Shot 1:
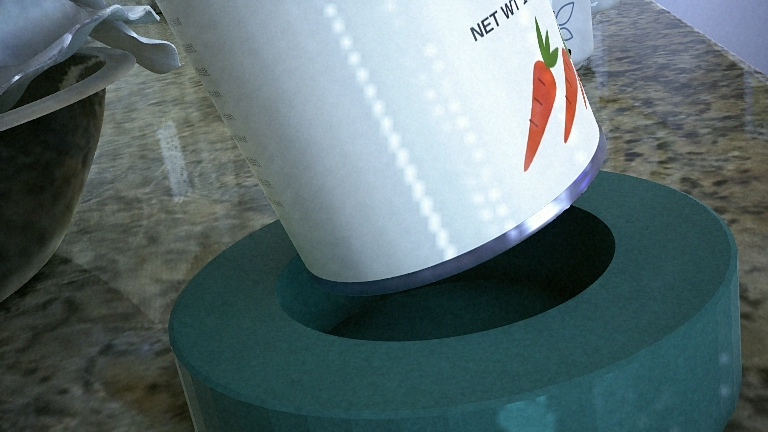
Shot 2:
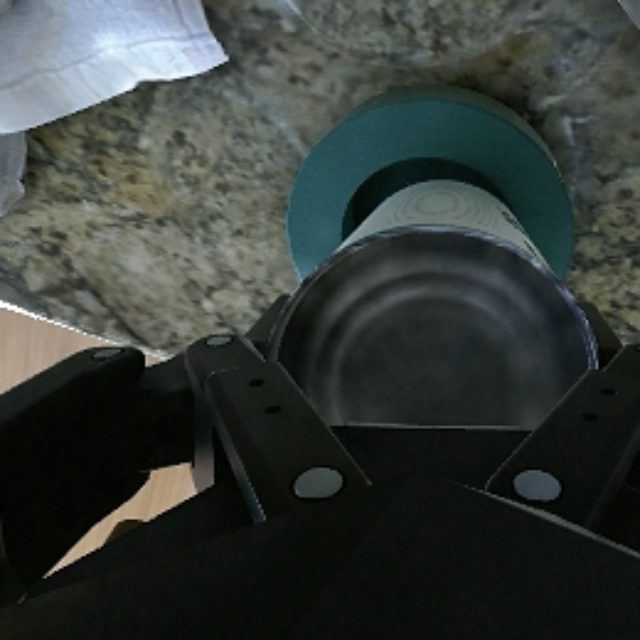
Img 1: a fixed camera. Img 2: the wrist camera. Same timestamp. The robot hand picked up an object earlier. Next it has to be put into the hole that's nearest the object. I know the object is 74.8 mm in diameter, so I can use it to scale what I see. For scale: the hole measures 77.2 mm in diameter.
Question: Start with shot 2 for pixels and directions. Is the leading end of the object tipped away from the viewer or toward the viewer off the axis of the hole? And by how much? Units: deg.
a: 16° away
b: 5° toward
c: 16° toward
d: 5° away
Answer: a

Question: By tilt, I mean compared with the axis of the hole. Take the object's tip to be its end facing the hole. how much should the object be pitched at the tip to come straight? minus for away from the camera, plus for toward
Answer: +16°

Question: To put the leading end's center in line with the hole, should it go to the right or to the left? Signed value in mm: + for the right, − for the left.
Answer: -7.0

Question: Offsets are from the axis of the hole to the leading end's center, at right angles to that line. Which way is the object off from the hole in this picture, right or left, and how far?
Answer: Right, 7.0 mm

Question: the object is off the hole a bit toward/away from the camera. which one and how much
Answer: away, 5.4 mm

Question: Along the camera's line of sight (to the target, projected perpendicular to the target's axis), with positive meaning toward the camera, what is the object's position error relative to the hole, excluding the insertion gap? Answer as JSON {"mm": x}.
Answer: {"mm": -5.4}
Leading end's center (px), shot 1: [450, 198]
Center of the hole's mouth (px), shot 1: [441, 256]
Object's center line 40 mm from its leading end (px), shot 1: [376, 43]
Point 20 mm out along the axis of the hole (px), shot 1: [428, 174]
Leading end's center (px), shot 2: [442, 266]
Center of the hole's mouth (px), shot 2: [429, 241]
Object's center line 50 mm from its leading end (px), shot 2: [439, 304]
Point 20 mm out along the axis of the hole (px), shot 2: [425, 264]
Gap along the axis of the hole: 10.7 mm
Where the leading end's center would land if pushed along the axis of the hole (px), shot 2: [443, 254]
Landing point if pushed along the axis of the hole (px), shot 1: [456, 240]
